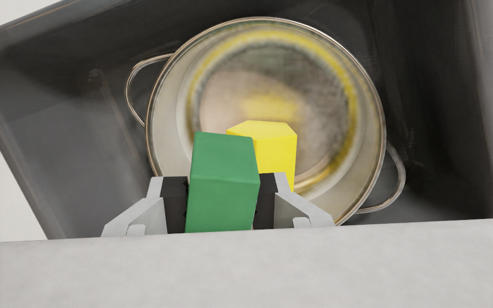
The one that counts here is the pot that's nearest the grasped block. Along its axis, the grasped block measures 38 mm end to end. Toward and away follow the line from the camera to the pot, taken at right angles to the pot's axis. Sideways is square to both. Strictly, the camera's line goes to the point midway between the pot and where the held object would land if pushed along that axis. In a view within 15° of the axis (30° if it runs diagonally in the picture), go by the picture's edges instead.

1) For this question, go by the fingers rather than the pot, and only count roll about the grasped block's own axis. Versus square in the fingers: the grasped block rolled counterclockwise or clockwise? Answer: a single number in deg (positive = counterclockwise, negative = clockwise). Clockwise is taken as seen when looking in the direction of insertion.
-9

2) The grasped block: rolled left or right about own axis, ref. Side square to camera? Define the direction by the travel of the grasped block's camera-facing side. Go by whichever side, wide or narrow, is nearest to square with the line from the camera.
Right

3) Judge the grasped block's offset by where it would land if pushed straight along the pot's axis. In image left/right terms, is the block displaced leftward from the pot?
Yes

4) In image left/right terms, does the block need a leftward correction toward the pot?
No

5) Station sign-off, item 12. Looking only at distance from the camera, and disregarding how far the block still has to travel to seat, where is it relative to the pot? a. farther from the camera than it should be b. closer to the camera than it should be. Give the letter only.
a

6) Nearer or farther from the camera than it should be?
farther

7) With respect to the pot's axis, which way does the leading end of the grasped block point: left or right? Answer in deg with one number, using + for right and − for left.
-15

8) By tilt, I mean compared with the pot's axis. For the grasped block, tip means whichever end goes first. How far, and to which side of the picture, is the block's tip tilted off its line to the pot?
15° to the left

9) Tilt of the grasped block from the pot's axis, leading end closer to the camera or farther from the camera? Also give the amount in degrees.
Closer, 3°

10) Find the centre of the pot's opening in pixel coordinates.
(260, 144)

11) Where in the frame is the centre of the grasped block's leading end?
(219, 168)

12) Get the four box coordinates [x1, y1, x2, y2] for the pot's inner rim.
[150, 23, 378, 243]

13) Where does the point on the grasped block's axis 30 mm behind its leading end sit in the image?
(219, 207)

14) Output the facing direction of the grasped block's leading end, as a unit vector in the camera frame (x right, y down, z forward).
[-0.07, -0.48, 0.87]

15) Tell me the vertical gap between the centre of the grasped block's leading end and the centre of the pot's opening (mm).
21 mm

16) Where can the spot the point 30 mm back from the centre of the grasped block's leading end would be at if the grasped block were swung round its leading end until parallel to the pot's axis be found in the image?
(203, 197)

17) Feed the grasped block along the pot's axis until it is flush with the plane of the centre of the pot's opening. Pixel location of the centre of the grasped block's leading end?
(227, 153)
